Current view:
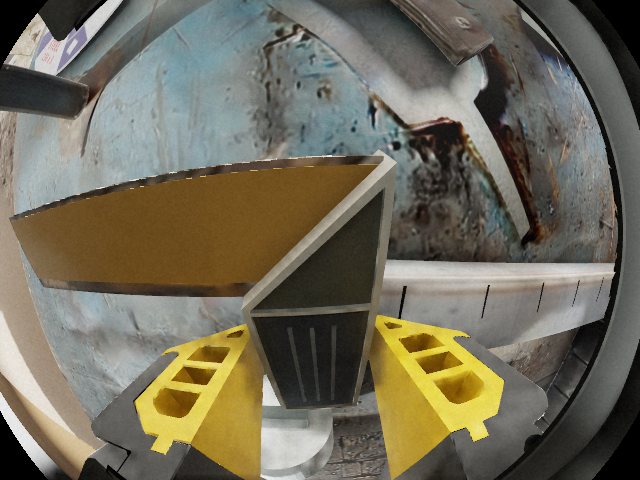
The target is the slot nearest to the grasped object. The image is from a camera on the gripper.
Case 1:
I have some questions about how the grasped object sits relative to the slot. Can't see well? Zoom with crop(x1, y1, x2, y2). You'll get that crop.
crop(160, 110, 530, 480)
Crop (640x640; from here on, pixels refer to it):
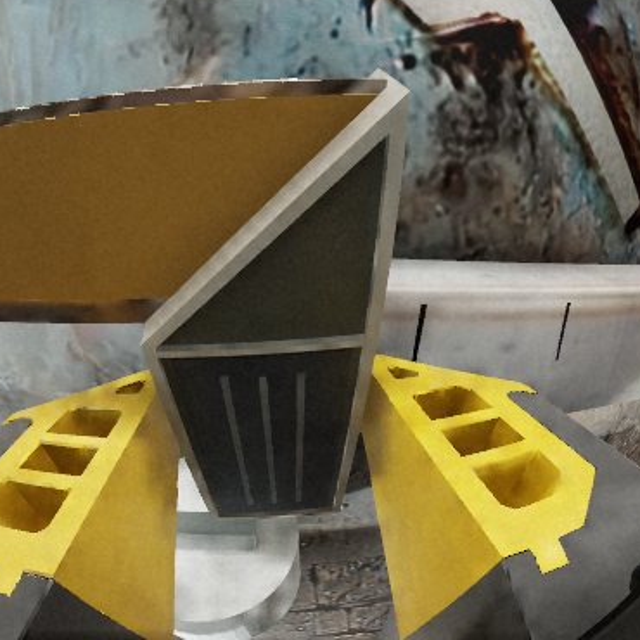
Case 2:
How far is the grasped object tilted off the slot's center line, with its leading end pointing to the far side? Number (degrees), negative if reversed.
8
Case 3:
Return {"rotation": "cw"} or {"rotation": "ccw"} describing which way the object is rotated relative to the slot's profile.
{"rotation": "ccw"}
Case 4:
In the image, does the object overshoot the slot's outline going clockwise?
No.
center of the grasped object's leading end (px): [274, 498]
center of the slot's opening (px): [197, 530]
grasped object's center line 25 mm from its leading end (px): [271, 466]
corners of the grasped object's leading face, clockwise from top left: [213, 482], [333, 475], [339, 512], [212, 520]
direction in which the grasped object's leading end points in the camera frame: [0.03, 0.85, 0.53]
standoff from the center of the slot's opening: 21.4 mm
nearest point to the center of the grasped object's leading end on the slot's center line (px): [184, 503]
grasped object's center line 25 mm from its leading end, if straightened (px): [269, 456]
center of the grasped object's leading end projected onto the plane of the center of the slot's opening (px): [278, 526]
